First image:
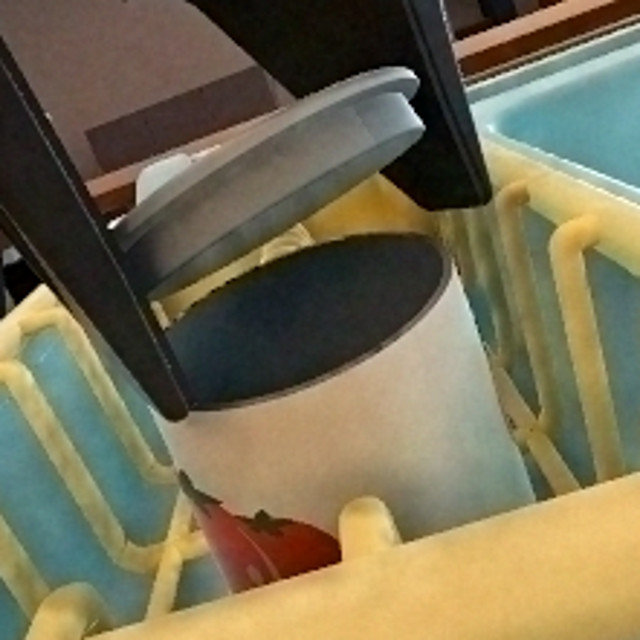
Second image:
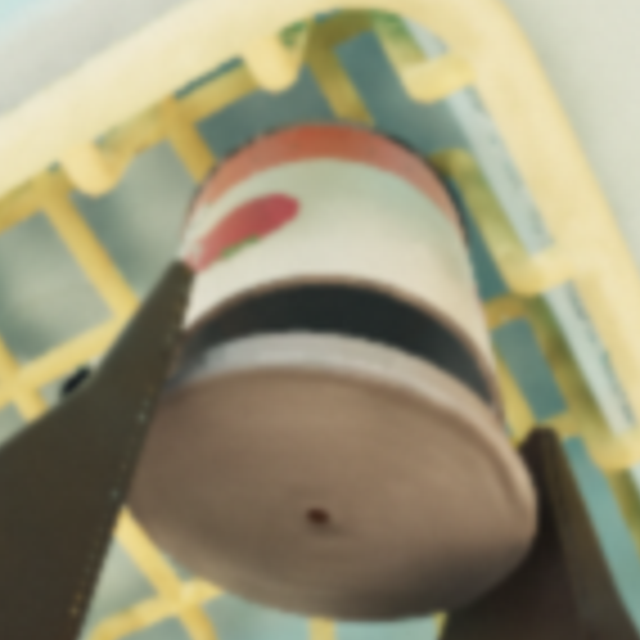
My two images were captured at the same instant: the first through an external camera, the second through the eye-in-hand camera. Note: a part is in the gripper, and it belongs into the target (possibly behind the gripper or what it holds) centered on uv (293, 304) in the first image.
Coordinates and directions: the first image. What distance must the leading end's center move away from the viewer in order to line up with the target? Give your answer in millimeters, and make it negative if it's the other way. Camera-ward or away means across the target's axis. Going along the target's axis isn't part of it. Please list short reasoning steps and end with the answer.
The first image: leading end at (287, 218), target at (293, 304)
The second image: leading end at (331, 460), target at (323, 439)
Let g be the gap along the axis, d the offset away from the first image's camera, and s the offset to the right in the first image
s ≈ 3.4 mm
In the first image it looks 10.1 mm out along the axis: 0.92 g + 0.39 d - 0.01 s = 10.1
In the second image it looks 0.8 mm across the axis (right is positive): -0.81 d - 0.59 s = 0.8
Solving: g = 12.5 mm, d = -3.5 mm
Answer: 3.5
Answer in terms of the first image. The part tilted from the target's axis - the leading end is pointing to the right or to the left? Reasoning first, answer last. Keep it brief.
Leading end at (287, 218)
10 mm back along its center line: (247, 153)
If it were straight, that would be at (259, 146)
The difference has a component of 12.8 px to the left
At about 7.83 px/mm, that's 12.8 / 7.83 = 1.6 mm
Its tail end leans asin(1.6 / 10) = 9° that way, so its leading end points to the right
Answer: Right
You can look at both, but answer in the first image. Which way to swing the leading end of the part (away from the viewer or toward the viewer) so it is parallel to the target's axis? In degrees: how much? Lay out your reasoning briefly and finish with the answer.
If it were straight, the part would be seen about 75° from end-on
It's seen about 95° from end-on
Its tail end leans 95 - 75 = 20° away from the viewer, so its leading end points toward the viewer
Answer: 20° away
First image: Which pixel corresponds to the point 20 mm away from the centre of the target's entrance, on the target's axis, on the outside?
(239, 170)
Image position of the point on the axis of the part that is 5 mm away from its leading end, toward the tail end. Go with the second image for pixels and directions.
(323, 496)
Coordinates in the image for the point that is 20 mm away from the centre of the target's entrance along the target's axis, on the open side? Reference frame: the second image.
(325, 536)
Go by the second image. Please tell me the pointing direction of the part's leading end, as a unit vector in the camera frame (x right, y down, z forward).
[0.17, -0.76, 0.62]
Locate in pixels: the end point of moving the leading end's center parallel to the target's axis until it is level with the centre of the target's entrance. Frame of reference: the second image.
(329, 404)
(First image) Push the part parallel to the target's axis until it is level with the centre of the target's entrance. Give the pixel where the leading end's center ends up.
(321, 304)
